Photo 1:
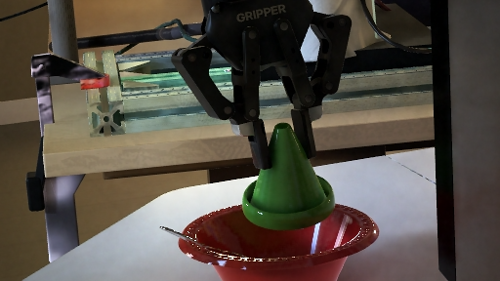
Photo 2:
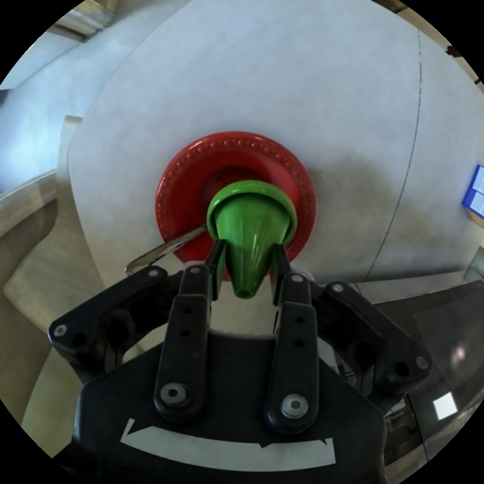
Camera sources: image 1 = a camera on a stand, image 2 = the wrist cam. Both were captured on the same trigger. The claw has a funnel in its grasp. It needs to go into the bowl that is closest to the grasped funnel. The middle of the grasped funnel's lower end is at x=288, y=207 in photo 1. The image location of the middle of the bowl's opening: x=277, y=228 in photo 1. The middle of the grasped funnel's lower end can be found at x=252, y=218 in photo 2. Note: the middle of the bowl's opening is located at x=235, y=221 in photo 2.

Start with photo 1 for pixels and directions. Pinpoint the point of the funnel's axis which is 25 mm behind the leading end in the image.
x=287, y=178
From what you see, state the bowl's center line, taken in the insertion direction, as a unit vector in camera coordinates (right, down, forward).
[0.06, 0.96, 0.26]
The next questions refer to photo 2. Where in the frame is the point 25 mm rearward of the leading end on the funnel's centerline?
x=250, y=240
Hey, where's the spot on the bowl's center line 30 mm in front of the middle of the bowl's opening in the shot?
x=234, y=239
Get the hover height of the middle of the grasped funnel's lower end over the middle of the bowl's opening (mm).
12 mm
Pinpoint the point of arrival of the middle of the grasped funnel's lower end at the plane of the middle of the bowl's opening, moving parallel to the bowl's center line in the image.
x=251, y=212
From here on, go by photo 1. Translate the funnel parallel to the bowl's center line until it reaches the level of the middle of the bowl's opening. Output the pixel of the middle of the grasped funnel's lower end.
x=289, y=222
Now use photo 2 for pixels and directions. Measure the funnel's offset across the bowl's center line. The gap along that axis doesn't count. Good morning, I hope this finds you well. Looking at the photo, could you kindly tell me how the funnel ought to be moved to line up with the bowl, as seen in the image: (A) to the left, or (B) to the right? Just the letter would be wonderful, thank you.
A
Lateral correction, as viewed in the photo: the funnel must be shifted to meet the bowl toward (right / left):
Left
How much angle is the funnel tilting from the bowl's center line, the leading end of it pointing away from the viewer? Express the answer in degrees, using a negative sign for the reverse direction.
-12
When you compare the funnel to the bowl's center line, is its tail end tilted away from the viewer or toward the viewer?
Away
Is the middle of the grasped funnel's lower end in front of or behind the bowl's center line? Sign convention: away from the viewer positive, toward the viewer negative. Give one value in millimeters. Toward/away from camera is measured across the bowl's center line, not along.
-8
